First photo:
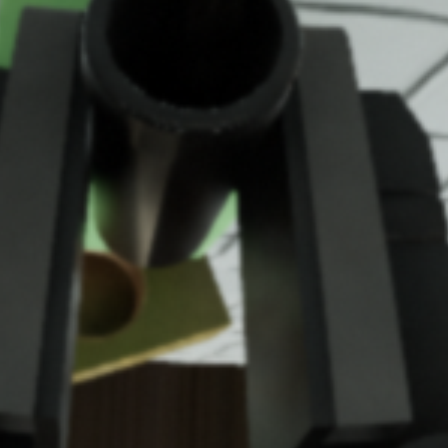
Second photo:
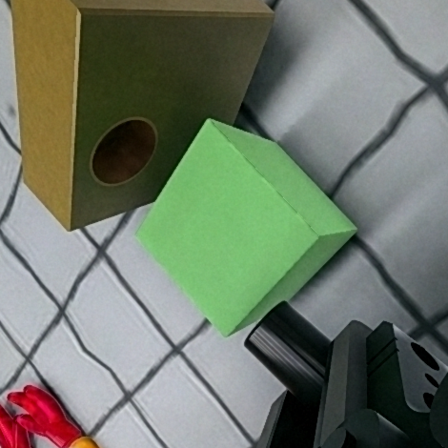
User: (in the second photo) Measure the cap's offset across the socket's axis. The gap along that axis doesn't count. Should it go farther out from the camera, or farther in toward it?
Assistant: Farther in toward the camera, 1 mm.
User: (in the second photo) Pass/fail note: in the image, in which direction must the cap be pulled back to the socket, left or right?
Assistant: Right
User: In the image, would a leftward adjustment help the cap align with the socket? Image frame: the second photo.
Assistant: No
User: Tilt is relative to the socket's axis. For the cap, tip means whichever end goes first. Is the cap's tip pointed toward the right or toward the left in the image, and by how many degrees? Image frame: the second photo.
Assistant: Toward the left, 4.3°
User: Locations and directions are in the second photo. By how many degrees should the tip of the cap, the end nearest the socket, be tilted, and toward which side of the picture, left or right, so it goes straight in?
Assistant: 4.3° to the right
